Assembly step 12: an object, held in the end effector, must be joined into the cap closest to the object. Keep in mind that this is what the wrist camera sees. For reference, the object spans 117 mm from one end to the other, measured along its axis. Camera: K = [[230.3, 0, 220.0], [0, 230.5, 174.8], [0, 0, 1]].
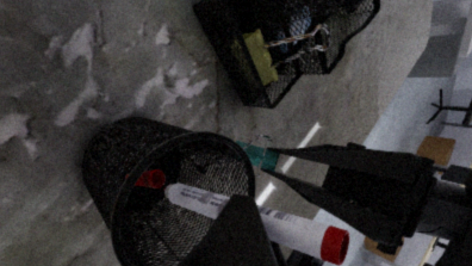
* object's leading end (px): [164, 189]
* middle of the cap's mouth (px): [158, 178]
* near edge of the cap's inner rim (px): [152, 178]
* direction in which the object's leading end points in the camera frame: [-0.73, -0.14, 0.67]
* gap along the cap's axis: 10 mm
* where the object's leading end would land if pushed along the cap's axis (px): [153, 189]
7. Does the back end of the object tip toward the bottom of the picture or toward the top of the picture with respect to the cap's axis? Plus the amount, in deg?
10° down
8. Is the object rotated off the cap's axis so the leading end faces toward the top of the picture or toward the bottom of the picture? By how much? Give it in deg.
10° up
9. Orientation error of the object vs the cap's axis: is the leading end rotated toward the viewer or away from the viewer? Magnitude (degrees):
11° away
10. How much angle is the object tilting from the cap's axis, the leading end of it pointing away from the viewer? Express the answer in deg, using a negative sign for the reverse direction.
11
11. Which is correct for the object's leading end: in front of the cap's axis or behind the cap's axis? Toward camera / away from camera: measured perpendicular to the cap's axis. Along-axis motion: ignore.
in front
